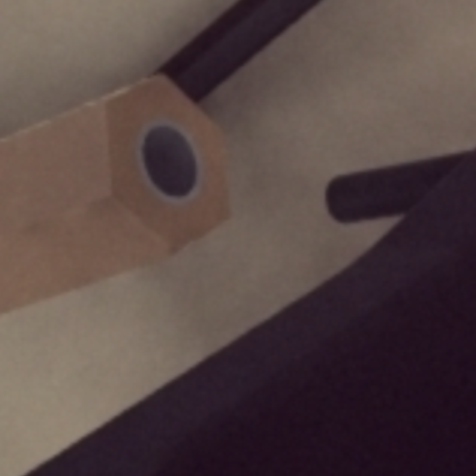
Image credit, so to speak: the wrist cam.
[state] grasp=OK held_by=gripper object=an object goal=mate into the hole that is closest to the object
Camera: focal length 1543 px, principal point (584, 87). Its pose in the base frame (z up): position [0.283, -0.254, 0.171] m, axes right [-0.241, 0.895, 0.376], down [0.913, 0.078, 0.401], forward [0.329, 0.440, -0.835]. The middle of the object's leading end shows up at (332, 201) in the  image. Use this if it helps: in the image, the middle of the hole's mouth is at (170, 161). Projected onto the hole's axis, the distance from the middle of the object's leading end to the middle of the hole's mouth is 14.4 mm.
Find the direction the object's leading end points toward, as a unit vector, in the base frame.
[0.49, -0.70, -0.53]
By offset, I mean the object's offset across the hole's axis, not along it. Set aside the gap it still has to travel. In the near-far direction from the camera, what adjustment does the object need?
Move it nearer the camera.
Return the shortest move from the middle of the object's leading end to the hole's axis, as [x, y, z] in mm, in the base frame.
[-6.4, -3.8, -3.4]
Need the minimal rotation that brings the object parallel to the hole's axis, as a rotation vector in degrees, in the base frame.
[6, -3, 10]
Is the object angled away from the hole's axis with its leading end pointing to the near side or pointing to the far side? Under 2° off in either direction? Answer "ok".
near side
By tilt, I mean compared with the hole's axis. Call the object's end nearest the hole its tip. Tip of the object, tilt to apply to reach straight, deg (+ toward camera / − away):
-8°
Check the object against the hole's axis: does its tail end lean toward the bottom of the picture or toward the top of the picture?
down
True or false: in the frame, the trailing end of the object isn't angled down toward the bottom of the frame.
False
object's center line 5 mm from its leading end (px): (385, 192)
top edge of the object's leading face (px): (327, 176)
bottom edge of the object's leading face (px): (338, 226)
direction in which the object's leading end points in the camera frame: [-0.94, 0.18, 0.29]
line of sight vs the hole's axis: 49°
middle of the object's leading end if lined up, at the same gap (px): (294, 114)
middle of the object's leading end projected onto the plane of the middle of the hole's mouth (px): (208, 244)
